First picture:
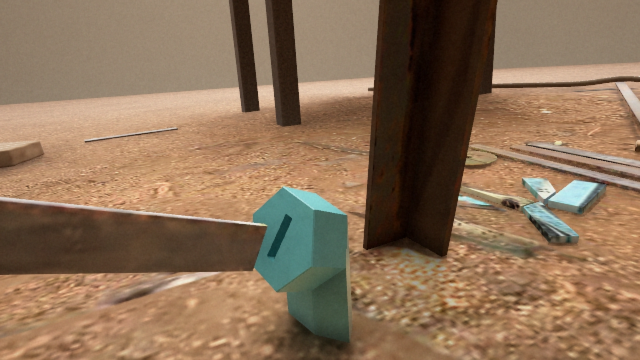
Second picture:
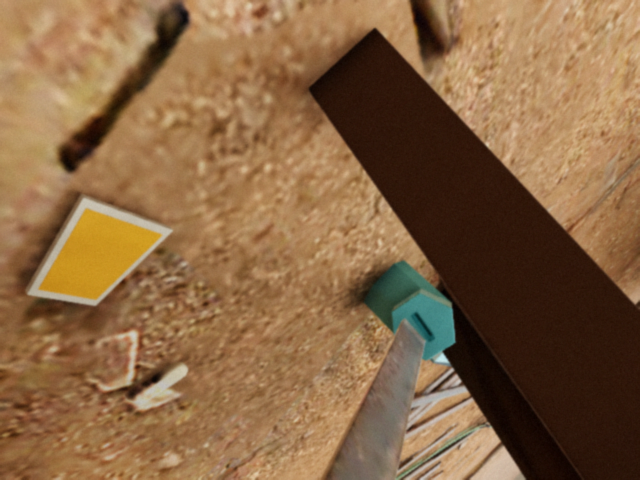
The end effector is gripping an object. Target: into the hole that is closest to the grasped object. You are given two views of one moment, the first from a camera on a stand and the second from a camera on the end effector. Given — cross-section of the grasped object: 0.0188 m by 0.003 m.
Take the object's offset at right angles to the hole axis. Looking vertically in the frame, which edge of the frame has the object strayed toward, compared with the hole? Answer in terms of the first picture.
The bottom edge
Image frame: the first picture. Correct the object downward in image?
No
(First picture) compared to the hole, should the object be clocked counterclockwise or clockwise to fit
clockwise
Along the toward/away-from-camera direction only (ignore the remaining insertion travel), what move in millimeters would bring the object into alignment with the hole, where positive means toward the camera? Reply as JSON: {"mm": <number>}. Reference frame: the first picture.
{"mm": -2.3}
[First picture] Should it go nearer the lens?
No
